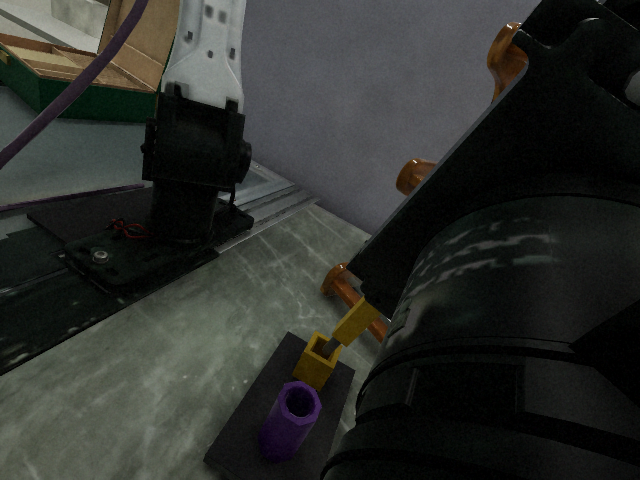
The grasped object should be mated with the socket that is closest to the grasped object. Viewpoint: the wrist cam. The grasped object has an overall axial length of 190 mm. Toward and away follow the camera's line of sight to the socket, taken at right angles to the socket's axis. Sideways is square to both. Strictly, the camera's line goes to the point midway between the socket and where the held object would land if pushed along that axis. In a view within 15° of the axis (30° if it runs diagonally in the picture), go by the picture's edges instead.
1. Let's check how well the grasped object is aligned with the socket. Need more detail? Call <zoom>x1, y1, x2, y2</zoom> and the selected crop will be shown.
<zoom>280, 310, 380, 410</zoom>
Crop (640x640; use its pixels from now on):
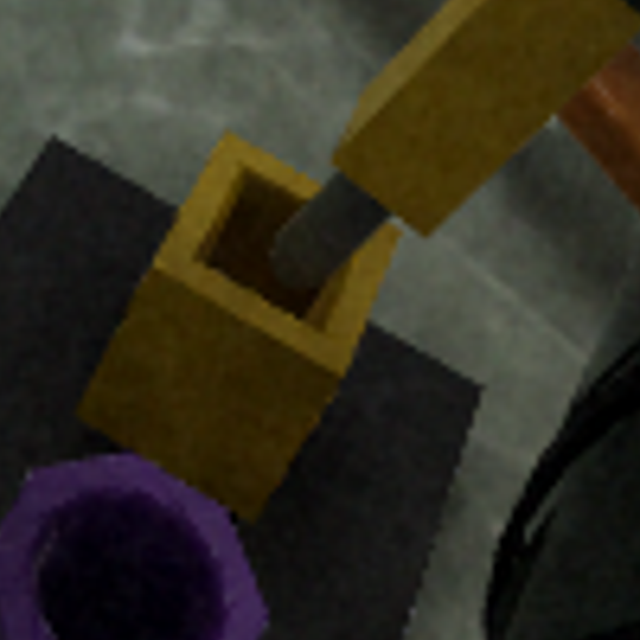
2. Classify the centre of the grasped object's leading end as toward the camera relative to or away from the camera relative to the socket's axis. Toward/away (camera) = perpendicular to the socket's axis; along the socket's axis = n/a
toward
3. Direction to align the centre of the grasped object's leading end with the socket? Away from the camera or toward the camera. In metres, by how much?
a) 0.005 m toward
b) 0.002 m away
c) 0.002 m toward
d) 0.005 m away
d
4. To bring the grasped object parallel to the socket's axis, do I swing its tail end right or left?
left
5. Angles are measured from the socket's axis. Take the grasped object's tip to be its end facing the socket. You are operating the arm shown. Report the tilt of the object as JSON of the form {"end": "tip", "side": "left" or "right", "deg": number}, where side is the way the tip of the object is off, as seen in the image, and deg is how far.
{"end": "tip", "side": "left", "deg": 11}
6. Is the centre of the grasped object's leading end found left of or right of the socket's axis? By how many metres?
0.002 m right
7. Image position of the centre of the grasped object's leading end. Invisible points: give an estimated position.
[289, 270]
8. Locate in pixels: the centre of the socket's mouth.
[281, 246]
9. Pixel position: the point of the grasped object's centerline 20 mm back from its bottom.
[382, 175]
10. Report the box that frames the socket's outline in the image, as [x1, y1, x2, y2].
[197, 168, 361, 330]
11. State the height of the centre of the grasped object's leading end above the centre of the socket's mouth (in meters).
0.002
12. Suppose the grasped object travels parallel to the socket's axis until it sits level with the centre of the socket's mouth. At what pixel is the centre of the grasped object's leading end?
[282, 281]
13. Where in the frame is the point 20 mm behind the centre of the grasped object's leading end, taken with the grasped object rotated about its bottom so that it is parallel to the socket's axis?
[351, 161]
